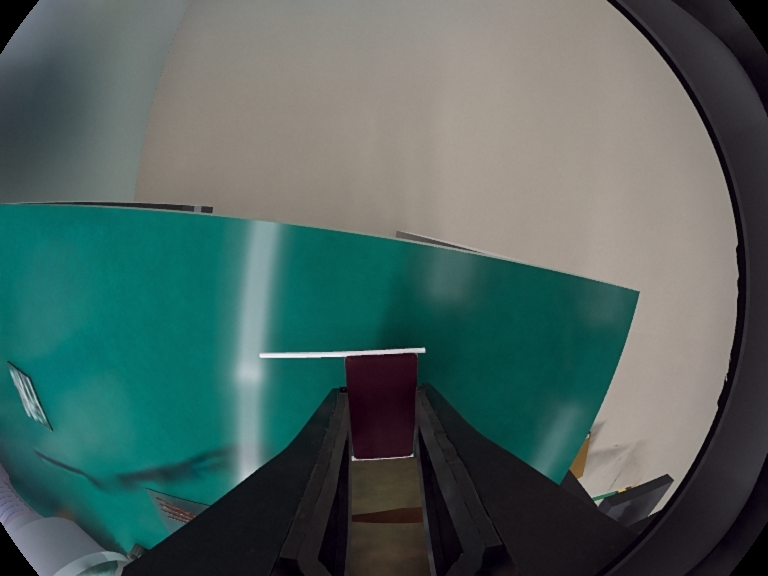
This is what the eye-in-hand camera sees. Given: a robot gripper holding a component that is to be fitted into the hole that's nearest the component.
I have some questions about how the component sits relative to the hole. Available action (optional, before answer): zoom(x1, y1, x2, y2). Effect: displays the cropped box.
zoom(240, 236, 580, 576)
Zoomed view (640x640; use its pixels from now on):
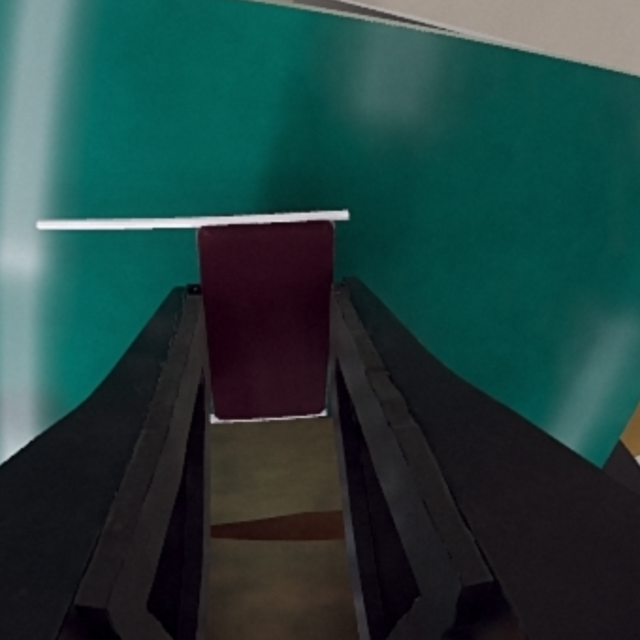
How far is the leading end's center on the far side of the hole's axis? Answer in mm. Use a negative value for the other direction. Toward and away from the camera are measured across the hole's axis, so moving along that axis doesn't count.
5.1
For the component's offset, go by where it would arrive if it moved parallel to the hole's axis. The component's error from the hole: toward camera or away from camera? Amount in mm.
Away from camera, 5.1 mm.
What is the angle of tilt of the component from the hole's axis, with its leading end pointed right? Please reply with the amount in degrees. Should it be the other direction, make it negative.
4
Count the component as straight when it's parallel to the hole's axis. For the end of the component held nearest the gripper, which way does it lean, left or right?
left
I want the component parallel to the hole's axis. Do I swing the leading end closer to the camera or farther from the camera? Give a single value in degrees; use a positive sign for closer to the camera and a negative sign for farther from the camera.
0
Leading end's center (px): [209, 420]
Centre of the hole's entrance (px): [299, 526]
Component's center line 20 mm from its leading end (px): [201, 339]
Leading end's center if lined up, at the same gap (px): [310, 443]
